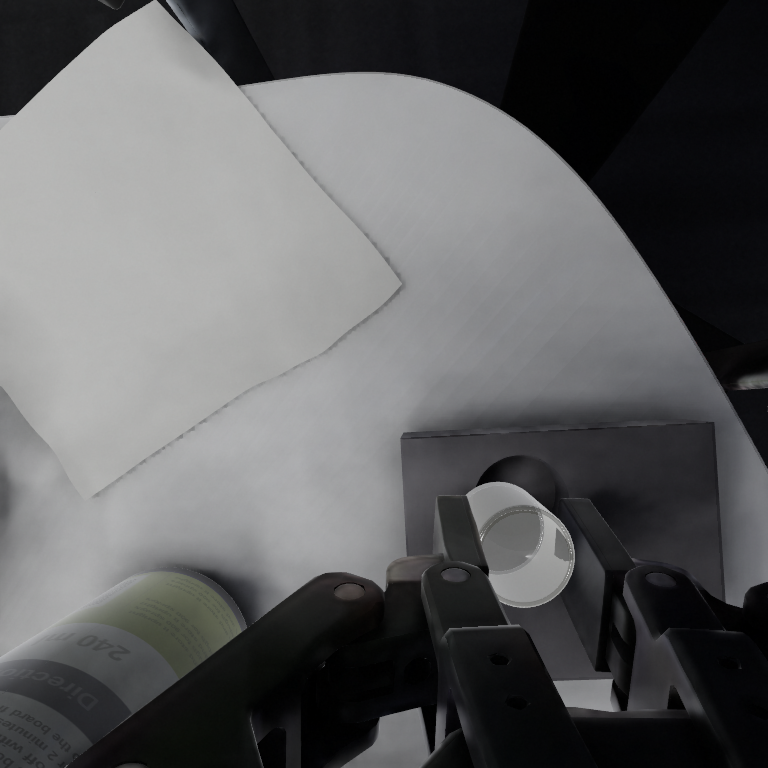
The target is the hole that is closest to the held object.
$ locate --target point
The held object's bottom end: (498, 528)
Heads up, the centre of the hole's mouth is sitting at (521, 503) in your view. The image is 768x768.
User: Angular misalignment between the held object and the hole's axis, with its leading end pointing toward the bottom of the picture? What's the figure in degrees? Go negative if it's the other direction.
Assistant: 0

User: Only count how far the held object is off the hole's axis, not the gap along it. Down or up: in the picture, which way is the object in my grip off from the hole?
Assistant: down

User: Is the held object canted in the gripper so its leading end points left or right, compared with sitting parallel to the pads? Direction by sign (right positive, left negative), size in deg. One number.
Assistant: 0

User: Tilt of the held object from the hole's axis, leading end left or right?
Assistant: Left

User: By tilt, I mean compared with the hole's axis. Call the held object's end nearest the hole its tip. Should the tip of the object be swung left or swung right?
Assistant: It should be swung right.
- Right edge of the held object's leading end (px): (544, 528)
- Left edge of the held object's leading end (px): (451, 528)
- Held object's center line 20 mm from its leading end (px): (512, 543)
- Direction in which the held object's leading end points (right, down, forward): [0.00, 0.02, 1.00]
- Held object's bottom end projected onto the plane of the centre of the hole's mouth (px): (497, 526)
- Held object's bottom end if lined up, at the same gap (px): (522, 504)
